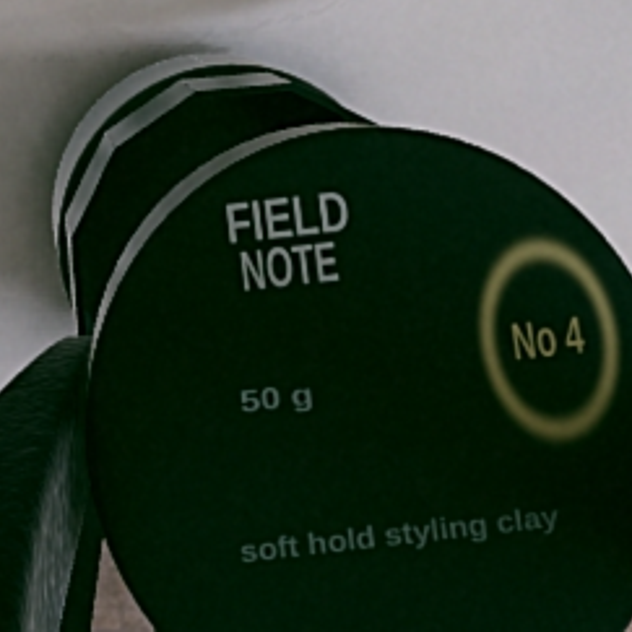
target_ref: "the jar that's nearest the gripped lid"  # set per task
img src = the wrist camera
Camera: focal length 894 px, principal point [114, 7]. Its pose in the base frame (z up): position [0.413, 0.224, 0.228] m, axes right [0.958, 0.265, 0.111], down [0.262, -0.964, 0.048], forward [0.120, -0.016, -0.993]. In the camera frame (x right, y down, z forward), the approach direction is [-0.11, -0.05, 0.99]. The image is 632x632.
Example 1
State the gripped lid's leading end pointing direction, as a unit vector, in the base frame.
[0.15, -0.12, -0.98]

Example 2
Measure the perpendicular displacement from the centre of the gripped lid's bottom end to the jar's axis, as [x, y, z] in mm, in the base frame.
[-6.4, 4.7, 0.0]

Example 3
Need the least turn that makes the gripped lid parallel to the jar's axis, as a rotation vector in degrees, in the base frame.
[7, 9, 0]

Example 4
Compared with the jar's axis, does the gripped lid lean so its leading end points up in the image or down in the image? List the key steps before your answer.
Leading end at [344, 380]
10 mm back along its center line: [364, 403]
If it were straight, that would be at [372, 415]
The difference has a component of 11.6 px up in the image
At about 7.41 px/mm, that's 11.6 / 7.41 = 1.6 mm
Its rear end leans asin(1.6 / 10) = 9° that way, so its leading end points down in the image
Final answer: Down

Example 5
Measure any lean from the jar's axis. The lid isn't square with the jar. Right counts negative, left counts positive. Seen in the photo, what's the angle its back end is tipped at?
6°

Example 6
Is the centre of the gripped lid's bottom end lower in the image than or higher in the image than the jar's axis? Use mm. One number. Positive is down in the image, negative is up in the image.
6.2

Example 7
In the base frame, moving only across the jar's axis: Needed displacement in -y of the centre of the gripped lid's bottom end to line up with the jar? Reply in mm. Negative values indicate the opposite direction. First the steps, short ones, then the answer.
Move right ≈ -4.9 mm, along [0.96, 0.27, 0.00]
Move down in the image ≈ -6.2 mm, along [0.27, -0.96, 0.00]
y: -4.9 × 0.27 + -6.2 × -0.96 = 4.6 mm
Final answer: -4.6

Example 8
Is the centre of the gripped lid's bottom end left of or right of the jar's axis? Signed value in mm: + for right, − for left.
4.9
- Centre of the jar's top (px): [256, 268]
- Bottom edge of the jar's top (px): [254, 451]
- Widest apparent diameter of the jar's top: 375 px
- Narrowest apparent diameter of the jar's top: 353 px
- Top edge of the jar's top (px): [257, 81]
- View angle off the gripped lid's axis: 21 degrees
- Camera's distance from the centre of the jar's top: 16.5 cm
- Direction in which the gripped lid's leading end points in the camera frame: [0.00, 0.11, 0.99]
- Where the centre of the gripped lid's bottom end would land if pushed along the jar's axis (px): [282, 302]
